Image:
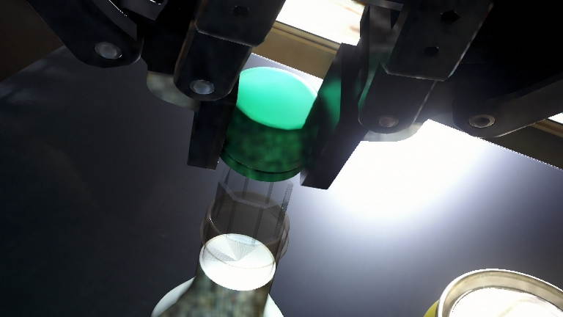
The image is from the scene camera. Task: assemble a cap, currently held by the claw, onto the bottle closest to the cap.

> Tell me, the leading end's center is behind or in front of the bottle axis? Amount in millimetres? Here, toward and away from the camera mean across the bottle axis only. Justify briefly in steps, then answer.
Leading end at (261,147), bottle at (257,182)
Gap along the axis ≈ 10.1 mm
Pushed straight on, it lands at (254,176)
Its miss has a component of 5.2 px away from the viewer
Scale that way ≈ 2.26 px/mm
Offset = 5.2 / 2.26 = 2.3 mm
=> 2.3 mm behind
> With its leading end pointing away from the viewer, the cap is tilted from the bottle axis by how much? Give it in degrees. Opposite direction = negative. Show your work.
If it were straight, the cap would be seen about 55° from end-on
It's seen about 47° from end-on
Its upper end leans 55 - 47 = 8° toward the viewer, so its leading end points away from the viewer
=> 8
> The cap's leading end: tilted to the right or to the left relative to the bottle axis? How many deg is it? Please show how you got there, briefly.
Leading end at (261,147)
10 mm back along its center line: (269,119)
If it were straight, that would be at (268,116)
The difference has a component of 1.8 px to the right
At about 3.92 px/mm, that's 1.8 / 3.92 = 0.5 mm
Its upper end leans asin(0.5 / 10) = 3° that way, so its leading end points to the left
=> 3 degrees left
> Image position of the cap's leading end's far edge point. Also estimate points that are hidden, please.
(268,117)
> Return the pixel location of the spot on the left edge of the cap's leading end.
(215,134)
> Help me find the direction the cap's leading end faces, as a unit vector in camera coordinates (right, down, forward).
[-0.23, 0.69, 0.68]
